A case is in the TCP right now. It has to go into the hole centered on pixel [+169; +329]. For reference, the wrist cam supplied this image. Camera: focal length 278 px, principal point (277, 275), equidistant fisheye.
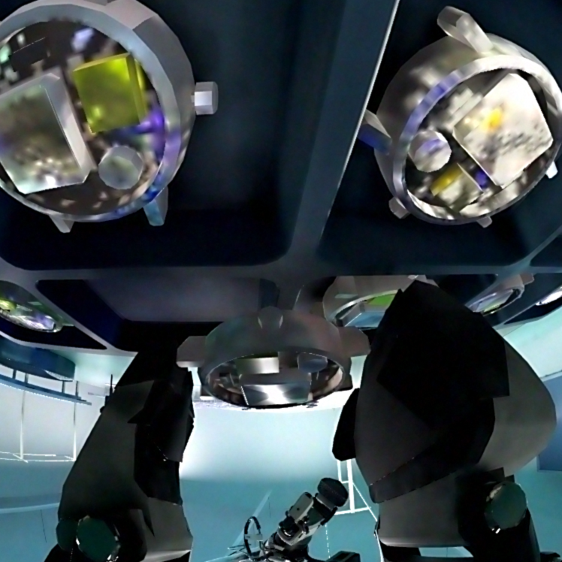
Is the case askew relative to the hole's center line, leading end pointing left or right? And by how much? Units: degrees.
right, 4°
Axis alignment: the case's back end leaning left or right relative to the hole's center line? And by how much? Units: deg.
left, 4°
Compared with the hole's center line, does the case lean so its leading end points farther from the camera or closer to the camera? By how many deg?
farther, 17°
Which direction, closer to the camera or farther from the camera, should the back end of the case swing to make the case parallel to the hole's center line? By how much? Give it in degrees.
farther, 17°
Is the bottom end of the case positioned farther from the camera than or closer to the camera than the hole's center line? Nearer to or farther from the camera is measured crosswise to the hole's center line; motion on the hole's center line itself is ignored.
closer
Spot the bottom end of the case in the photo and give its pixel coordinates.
(273, 350)
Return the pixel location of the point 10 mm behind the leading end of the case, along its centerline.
(275, 386)
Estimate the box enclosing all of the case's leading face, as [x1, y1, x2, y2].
[202, 305, 342, 380]
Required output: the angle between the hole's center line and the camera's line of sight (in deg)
72°
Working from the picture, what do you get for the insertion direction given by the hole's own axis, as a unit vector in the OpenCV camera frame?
[-0.07, -0.87, 0.48]
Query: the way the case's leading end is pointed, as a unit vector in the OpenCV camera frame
[-0.06, -0.69, 0.72]
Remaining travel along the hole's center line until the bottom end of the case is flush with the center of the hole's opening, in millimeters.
9.4 mm
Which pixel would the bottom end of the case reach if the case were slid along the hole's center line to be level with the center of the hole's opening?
(271, 316)
